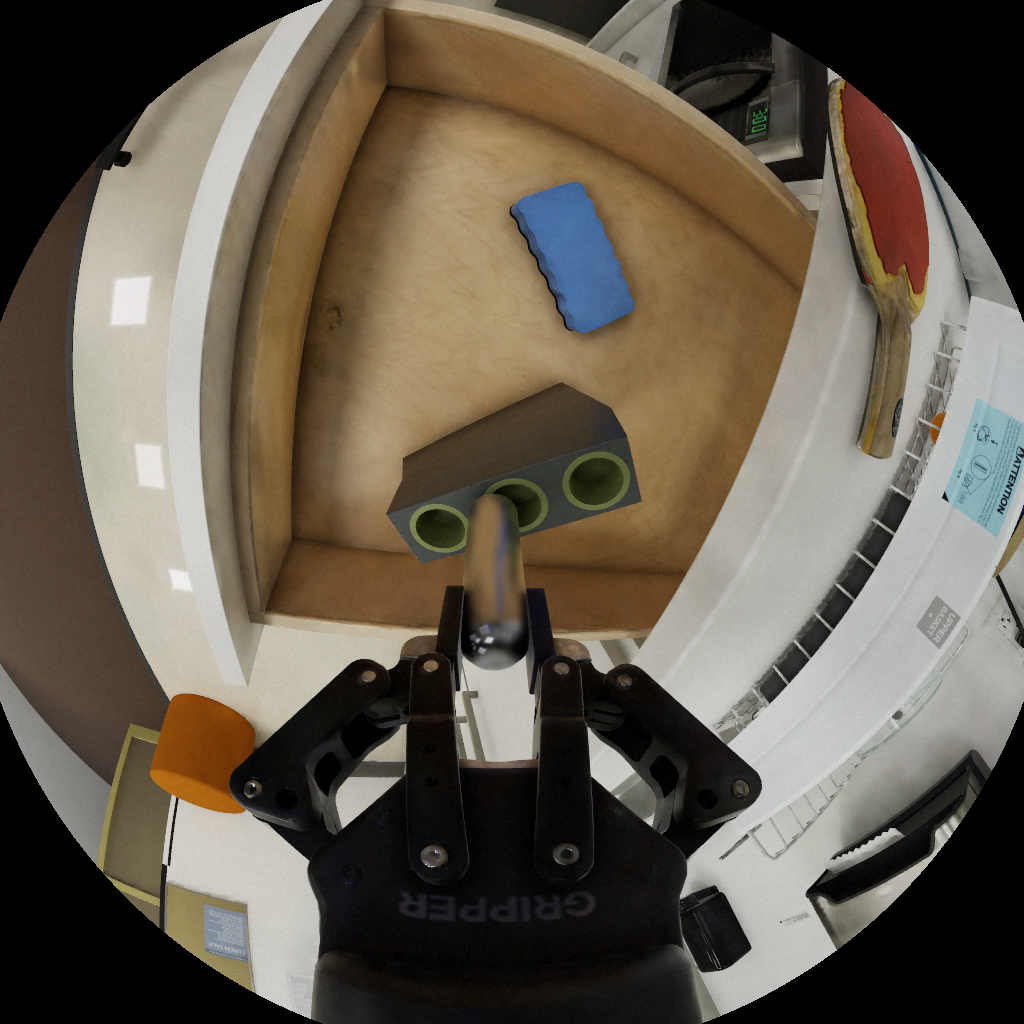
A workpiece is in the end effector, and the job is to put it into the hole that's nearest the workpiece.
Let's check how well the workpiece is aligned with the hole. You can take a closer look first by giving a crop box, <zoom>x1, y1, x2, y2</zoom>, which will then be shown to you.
<zoom>370, 460, 620, 710</zoom>
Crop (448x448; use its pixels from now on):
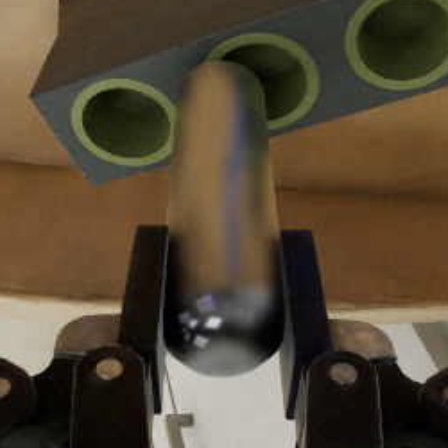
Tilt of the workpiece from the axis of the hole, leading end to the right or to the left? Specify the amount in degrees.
left, 4 degrees
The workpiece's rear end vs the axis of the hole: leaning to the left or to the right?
right
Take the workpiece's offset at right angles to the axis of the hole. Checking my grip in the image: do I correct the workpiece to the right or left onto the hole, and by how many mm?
Right, 11.4 mm
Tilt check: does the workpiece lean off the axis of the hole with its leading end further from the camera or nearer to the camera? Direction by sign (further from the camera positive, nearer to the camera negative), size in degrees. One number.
4
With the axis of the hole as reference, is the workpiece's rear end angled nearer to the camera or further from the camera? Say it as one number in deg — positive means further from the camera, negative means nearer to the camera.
-4
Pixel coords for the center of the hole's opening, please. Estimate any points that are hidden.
(259, 84)
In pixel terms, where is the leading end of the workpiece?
(220, 95)
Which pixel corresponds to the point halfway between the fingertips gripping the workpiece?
(222, 259)
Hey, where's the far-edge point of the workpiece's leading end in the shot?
(219, 130)
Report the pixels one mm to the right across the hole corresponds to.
3.3
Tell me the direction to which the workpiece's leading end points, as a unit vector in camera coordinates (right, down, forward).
[-0.05, -0.54, 0.84]
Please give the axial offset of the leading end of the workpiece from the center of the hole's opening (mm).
6.1 mm
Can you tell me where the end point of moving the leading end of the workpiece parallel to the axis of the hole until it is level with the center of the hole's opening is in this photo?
(221, 83)
